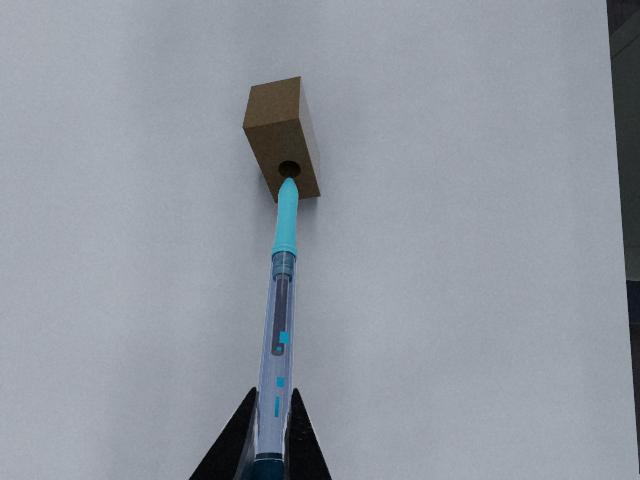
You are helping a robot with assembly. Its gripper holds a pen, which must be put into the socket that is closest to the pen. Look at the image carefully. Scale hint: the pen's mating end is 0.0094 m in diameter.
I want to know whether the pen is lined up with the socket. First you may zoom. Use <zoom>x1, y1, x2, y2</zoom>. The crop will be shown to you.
<zoom>260, 130, 360, 230</zoom>
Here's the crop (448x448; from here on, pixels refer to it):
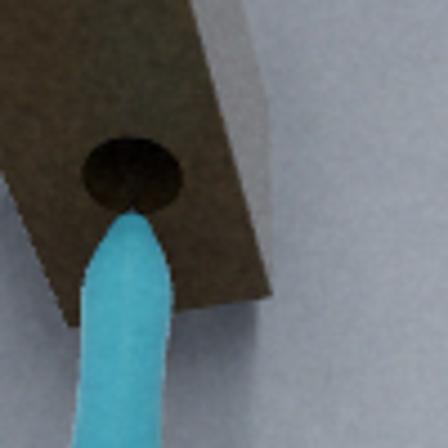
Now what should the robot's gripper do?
Swing the pen's rear end 4° farther from the camera, pivoting on its leading end. Move the pen 1.9 mm closer to the camera. Then push it straight in.
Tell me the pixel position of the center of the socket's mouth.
(132, 177)
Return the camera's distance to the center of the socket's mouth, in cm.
17.9 cm
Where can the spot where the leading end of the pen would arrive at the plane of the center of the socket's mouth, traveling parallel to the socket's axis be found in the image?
(134, 190)
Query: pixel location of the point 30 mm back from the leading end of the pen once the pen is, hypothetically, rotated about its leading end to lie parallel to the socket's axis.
(121, 398)
